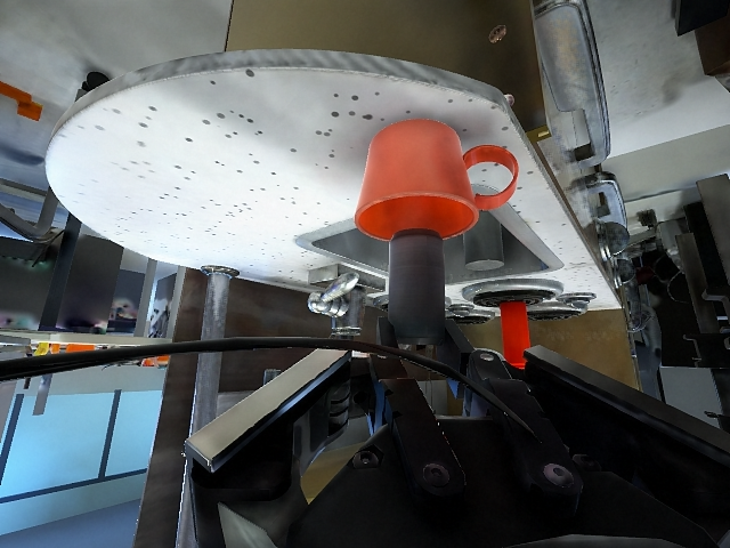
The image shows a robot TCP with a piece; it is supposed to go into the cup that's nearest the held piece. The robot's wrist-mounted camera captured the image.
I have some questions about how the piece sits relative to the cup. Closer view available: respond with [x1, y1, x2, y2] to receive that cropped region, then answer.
[310, 190, 540, 420]
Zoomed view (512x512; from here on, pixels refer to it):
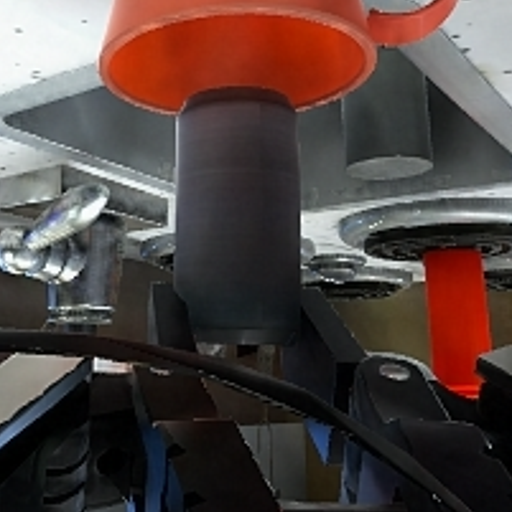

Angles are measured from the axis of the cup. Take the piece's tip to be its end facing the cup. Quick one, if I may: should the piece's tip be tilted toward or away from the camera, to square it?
Away

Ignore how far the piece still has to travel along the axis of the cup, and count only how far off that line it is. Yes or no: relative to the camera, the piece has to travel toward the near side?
Yes

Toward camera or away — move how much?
11.4 mm toward the camera.
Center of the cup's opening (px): (233,74)
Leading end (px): (236,102)
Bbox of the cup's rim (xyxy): [108, 15, 364, 117]
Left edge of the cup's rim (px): (109,79)
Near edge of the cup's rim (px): (232,15)
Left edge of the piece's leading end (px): (182,104)
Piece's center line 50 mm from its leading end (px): (237,324)
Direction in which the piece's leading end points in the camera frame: [0.03, -0.98, 0.20]
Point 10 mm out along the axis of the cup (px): (234,118)
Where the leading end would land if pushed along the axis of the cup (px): (236,94)
